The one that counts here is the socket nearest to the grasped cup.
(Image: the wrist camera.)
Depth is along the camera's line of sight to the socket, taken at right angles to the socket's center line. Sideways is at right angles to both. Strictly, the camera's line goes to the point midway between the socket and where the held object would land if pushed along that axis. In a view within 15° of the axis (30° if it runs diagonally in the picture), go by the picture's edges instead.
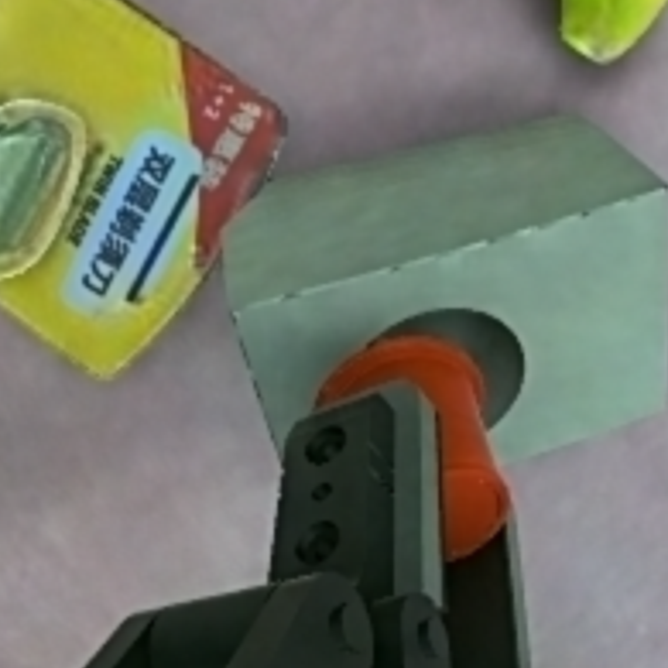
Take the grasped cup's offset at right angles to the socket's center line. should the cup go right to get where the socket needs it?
yes

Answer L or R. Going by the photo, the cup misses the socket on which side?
L

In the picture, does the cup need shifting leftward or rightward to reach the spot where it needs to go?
It needs shifting rightward.
